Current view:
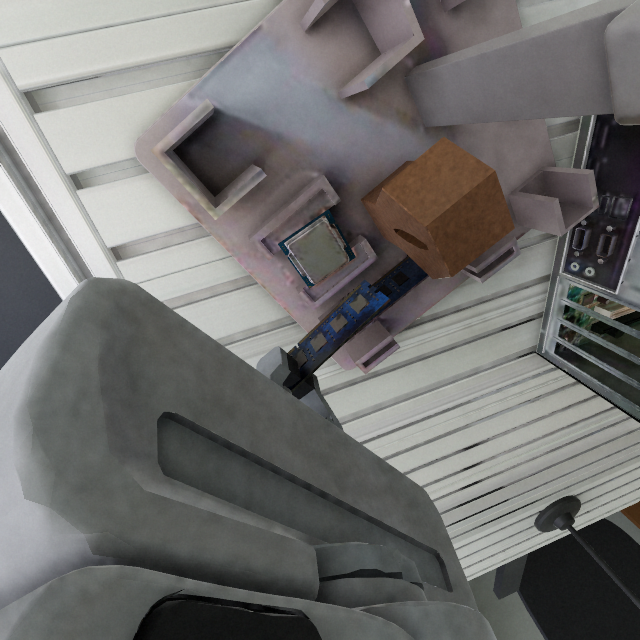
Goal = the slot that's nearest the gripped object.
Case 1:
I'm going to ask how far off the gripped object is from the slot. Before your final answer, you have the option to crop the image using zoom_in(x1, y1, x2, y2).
zoom_in(230, 170, 490, 430)
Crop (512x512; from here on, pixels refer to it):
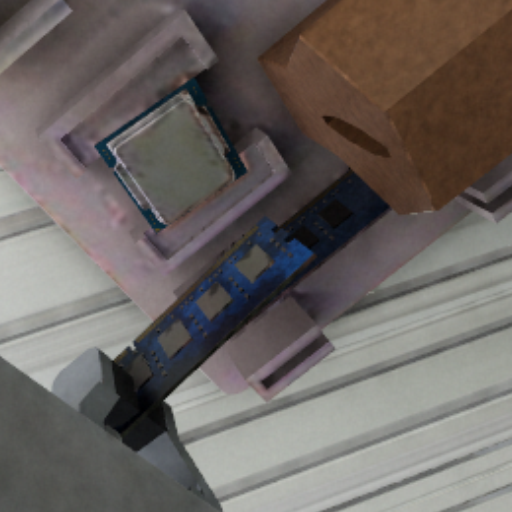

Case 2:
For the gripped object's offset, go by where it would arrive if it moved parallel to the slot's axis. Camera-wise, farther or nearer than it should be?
Nearer

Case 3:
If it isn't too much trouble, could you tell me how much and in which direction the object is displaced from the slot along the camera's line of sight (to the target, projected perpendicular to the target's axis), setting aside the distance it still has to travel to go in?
4.9 mm toward the camera

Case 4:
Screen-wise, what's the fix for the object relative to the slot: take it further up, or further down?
Take it further up on the screen.

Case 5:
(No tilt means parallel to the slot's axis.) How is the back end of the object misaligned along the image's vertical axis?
Tilted down

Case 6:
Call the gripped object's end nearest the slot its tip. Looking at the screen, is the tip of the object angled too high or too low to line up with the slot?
Too high
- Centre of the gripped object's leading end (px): (289, 234)
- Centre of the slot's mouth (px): (353, 135)
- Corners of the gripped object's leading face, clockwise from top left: (265, 215), (313, 253), (316, 256), (267, 218)
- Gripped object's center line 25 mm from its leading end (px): (222, 297)
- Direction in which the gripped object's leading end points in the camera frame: [0.72, -0.69, -0.09]
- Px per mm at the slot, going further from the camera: 1.0
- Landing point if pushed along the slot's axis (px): (381, 161)
